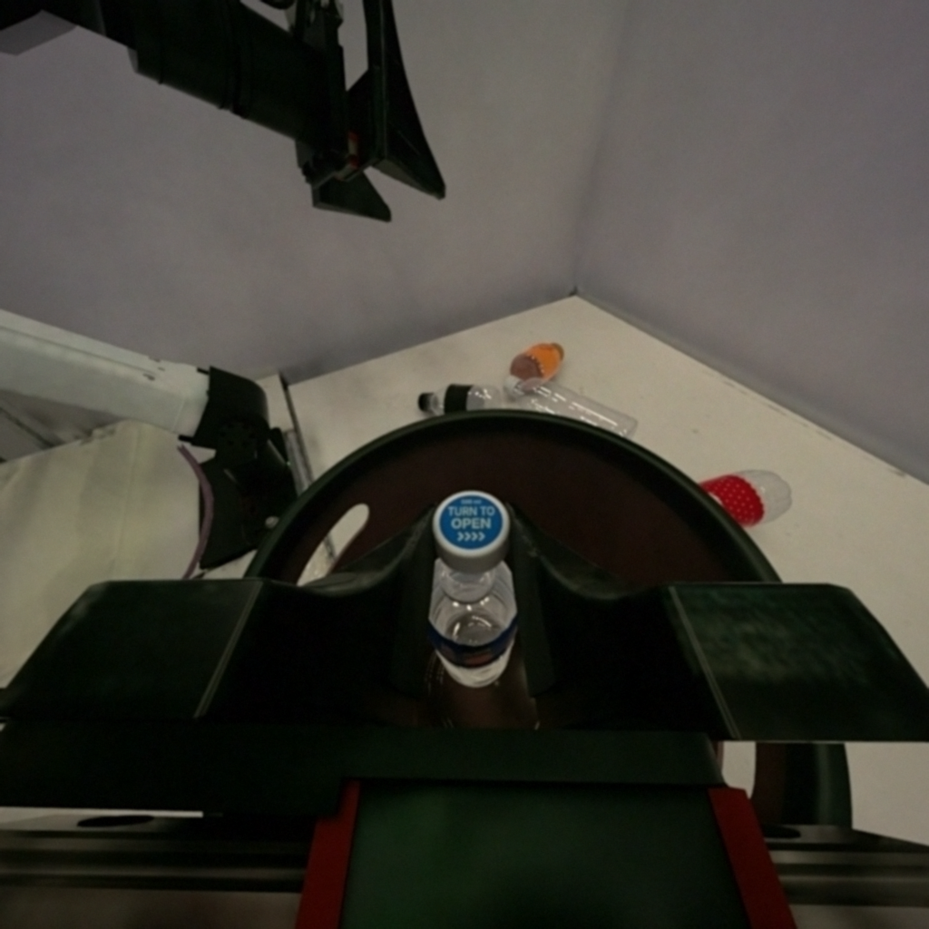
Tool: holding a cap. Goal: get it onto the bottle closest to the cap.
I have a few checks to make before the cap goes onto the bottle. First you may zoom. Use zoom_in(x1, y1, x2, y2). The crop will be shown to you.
zoom_in(390, 460, 540, 610)
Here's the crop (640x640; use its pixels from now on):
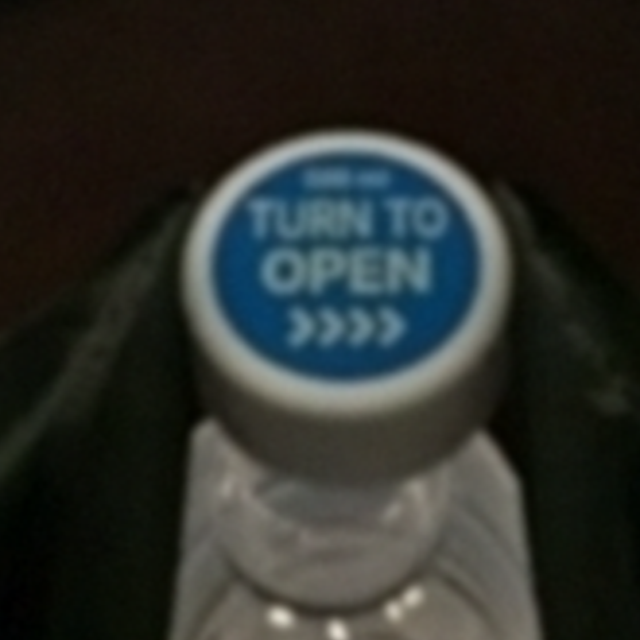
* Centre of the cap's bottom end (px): (350, 341)
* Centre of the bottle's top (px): (324, 434)
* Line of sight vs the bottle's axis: 24 deg
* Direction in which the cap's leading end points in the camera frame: [0.04, 0.67, 0.74]
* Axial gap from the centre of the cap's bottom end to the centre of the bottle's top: 30 mm
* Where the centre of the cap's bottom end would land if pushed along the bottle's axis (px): (359, 465)
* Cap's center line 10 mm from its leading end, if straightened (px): (346, 290)
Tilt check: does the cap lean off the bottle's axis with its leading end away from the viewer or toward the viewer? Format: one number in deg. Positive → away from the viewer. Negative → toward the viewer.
-2
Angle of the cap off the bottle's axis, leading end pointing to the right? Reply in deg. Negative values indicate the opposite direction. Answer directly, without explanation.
-1
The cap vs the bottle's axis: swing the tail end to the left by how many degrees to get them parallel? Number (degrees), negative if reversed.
1
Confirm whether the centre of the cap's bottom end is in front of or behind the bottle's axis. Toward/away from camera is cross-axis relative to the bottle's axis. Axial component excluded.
In front
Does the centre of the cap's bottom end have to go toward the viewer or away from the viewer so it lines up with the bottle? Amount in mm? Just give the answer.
Away, 4 mm
